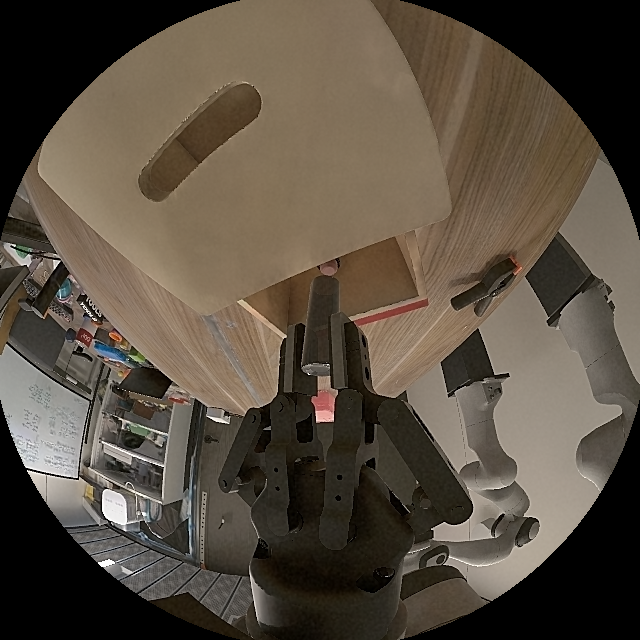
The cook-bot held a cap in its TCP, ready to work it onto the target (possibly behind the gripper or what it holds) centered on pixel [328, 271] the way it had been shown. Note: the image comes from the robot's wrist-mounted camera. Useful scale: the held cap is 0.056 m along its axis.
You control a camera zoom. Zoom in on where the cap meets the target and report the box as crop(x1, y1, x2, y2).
crop(270, 240, 370, 340)
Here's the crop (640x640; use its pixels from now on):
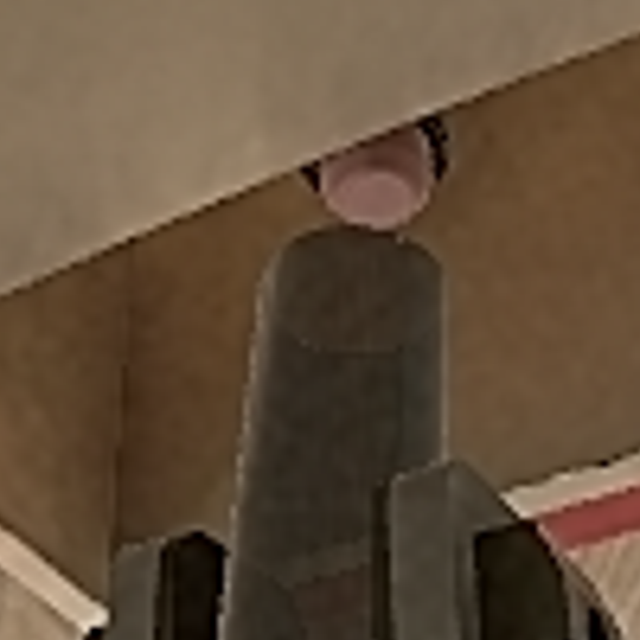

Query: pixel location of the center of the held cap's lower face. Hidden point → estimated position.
(355, 293)

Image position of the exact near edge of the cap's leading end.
(352, 224)

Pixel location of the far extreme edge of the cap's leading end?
(359, 355)

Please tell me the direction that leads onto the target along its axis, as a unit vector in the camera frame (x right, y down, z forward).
[-0.01, -0.82, 0.57]

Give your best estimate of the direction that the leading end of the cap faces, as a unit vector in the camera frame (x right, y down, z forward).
[0.07, -0.82, 0.57]

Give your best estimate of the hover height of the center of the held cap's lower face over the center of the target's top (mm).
9.8 mm

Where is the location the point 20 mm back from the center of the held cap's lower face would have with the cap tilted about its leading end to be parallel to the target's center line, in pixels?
(361, 455)

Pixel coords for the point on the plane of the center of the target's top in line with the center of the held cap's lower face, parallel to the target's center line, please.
(353, 224)

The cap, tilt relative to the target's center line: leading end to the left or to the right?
Right

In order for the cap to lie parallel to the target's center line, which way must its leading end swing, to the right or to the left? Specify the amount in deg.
Left, 4°

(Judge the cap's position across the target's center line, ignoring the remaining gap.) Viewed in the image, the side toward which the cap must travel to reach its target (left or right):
Right

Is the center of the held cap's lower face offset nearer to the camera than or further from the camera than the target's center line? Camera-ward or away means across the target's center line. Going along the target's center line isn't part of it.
Further

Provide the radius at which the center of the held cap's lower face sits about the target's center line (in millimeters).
4.0 mm
